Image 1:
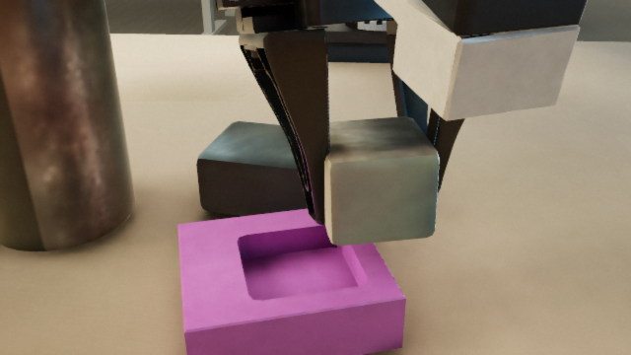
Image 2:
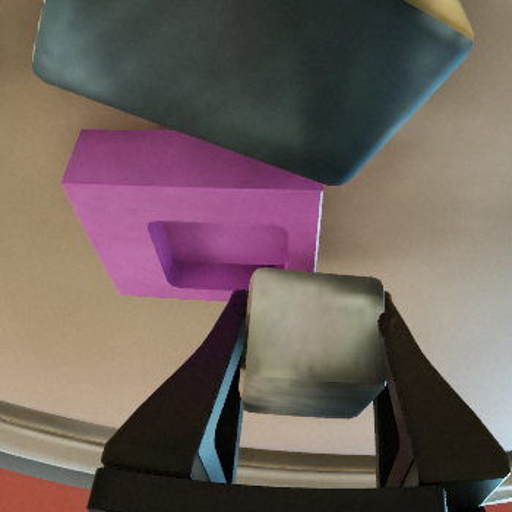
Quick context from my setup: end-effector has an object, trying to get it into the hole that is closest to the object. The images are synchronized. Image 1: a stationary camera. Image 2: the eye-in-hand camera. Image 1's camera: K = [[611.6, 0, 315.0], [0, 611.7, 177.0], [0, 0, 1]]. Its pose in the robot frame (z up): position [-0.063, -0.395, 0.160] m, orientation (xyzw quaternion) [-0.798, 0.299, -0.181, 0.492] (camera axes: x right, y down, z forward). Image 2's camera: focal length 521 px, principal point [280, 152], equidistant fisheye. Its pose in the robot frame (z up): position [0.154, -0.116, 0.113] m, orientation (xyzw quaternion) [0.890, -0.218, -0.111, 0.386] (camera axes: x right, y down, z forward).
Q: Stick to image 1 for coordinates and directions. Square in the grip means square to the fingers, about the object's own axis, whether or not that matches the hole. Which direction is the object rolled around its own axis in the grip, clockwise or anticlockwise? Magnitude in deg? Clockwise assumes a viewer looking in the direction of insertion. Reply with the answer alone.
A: 8° clockwise

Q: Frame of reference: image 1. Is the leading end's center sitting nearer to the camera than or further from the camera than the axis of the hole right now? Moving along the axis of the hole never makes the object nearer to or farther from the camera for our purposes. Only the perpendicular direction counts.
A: further

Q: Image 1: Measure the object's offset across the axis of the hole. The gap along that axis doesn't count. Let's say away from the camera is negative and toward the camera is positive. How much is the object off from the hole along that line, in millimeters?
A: -8.2 mm

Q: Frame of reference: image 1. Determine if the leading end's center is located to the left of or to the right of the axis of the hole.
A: right

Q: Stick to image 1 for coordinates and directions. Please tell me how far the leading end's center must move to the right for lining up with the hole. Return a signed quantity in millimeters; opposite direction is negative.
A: -28.9

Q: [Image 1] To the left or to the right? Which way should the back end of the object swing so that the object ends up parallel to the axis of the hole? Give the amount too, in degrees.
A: 2° right

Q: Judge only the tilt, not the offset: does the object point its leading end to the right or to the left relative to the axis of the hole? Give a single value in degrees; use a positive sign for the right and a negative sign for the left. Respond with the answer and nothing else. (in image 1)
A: +2

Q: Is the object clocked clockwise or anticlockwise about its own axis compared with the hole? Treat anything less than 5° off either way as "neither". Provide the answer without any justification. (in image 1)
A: clockwise

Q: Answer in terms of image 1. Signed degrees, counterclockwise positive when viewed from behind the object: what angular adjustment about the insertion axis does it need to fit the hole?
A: +6
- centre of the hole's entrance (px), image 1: [299, 258]
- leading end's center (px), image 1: [373, 218]
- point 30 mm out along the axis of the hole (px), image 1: [297, 191]
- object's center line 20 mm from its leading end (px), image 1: [373, 172]
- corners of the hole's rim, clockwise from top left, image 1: [235, 236], [339, 223], [371, 284], [250, 302]
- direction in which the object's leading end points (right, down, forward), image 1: [0.03, 0.90, 0.44]
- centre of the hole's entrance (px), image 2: [221, 260]
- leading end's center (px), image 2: [310, 298]
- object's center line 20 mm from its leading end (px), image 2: [308, 356]
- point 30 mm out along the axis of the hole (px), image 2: [213, 341]
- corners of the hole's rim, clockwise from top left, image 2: [144, 220], [287, 224], [287, 292], [169, 287]
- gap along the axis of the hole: 13.9 mm
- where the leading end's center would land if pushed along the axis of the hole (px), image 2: [310, 262]
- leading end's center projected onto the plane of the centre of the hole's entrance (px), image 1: [372, 248]
